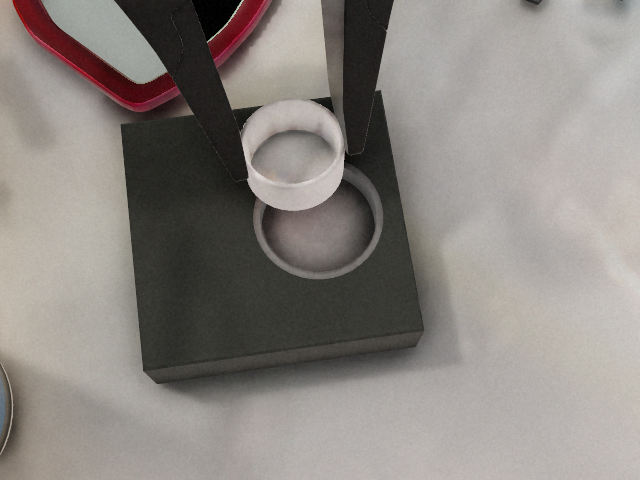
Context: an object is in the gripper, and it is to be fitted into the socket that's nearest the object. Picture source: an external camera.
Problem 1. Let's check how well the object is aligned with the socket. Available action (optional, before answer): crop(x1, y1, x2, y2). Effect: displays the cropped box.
crop(130, 60, 470, 400)
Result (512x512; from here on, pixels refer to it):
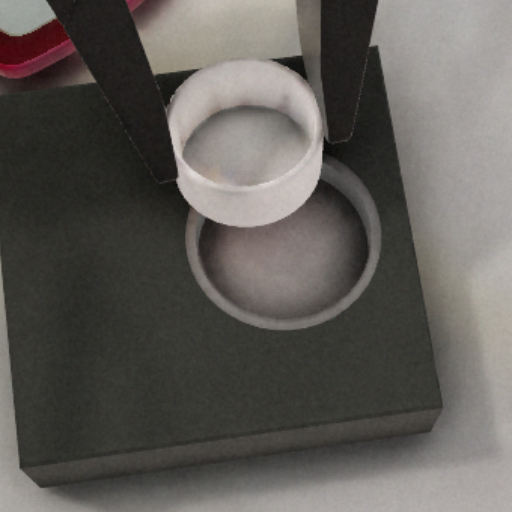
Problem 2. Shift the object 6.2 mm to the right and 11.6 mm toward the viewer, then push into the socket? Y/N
No. Swing the object's top 10° toward the viewer, pivoting on its bottom. Then make that move, and slide it straight in.
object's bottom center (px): (248, 165)
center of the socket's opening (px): (283, 235)
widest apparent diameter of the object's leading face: 147 px
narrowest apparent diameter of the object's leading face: 125 px
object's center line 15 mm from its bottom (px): (243, 120)
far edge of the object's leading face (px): (246, 103)
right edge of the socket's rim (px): (371, 232)
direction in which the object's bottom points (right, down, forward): [0.03, 0.45, 0.89]
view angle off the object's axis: 31°
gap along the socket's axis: 6.9 mm
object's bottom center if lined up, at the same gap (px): (283, 223)
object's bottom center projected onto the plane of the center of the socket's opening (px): (248, 178)
